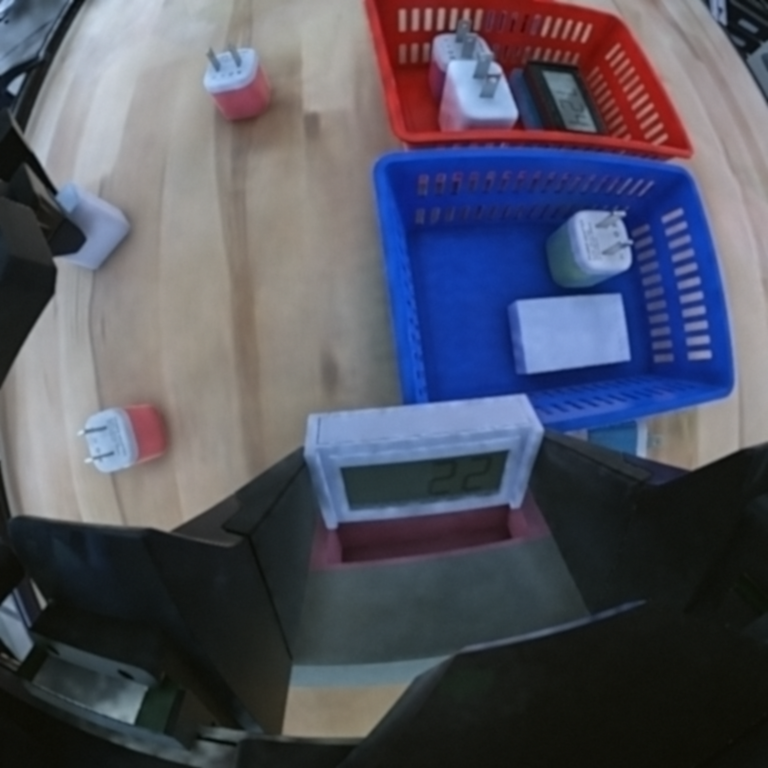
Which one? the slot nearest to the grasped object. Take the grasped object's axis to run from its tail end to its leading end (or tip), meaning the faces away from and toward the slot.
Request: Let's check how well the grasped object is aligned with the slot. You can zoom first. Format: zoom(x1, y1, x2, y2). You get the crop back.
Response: zoom(190, 330, 580, 720)
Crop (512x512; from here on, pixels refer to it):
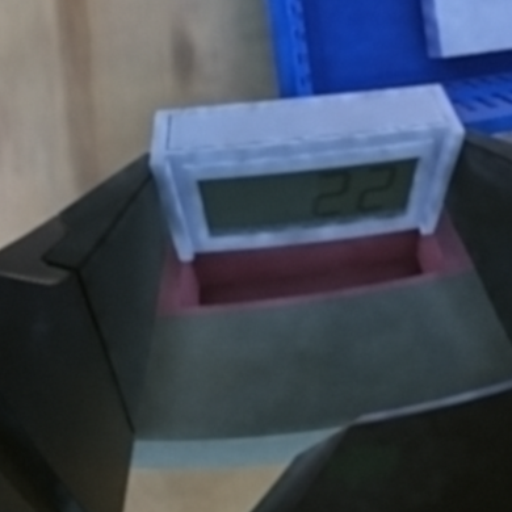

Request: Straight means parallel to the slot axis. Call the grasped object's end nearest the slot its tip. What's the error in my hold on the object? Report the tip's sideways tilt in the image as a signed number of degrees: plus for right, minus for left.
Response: -4°

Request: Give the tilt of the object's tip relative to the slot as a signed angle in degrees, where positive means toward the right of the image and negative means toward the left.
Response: -4°

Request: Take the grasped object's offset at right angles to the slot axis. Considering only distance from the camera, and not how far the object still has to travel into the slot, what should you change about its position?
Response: Move it closer to the camera

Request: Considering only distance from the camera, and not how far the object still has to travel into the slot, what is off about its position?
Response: It is too far from the camera

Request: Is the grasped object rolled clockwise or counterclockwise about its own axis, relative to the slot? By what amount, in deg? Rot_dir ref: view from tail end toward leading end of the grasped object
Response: 0°

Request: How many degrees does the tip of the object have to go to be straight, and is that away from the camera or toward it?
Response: 5°, toward the camera

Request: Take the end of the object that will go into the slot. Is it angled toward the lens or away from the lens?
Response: Away from the lens
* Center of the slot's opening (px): [310, 259]
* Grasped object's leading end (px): [305, 225]
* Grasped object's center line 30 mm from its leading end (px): [307, 134]
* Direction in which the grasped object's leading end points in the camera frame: [0.06, 0.79, 0.60]
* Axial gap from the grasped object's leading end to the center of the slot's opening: 9.8 mm
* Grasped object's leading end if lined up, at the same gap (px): [308, 235]
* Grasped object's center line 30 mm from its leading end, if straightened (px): [296, 125]
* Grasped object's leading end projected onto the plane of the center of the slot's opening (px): [308, 250]
